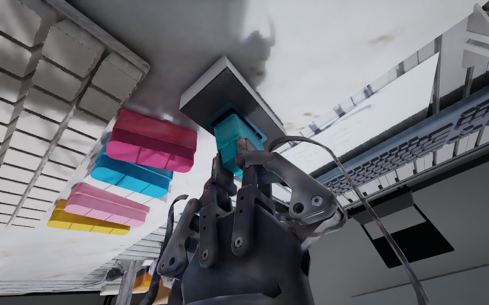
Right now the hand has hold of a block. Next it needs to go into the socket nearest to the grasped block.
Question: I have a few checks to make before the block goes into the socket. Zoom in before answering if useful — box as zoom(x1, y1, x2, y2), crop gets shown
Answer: zoom(170, 80, 280, 190)
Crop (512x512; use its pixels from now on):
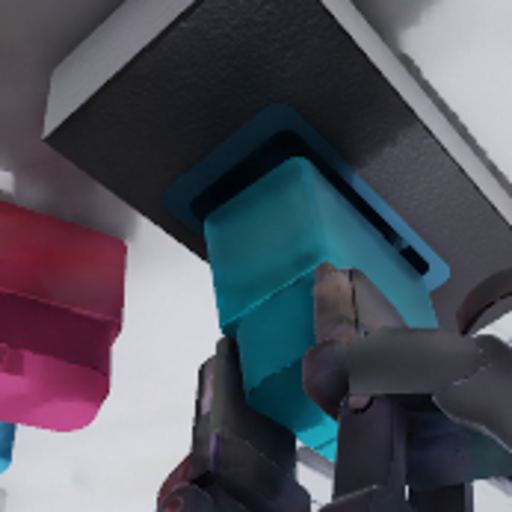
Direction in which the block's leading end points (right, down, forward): [-0.19, -0.76, 0.62]
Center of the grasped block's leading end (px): x=321, y=254
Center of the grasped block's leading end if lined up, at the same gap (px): x=320, y=256
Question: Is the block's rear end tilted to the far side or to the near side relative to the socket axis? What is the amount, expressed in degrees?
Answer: Far side, 4.4°
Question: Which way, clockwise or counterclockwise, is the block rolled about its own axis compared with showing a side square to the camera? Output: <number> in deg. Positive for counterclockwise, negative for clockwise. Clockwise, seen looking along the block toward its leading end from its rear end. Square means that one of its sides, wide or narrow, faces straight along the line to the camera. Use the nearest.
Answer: 26.0
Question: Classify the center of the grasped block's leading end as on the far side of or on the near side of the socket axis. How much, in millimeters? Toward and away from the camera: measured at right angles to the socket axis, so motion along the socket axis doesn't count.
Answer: Near side, 0.6 mm
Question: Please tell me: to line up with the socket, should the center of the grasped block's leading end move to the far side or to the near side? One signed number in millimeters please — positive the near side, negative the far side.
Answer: -0.6
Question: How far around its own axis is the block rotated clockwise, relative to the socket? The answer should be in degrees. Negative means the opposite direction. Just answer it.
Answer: 2.5
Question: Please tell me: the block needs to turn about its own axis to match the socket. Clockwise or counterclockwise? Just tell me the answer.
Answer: Counterclockwise
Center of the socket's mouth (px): x=316, y=240
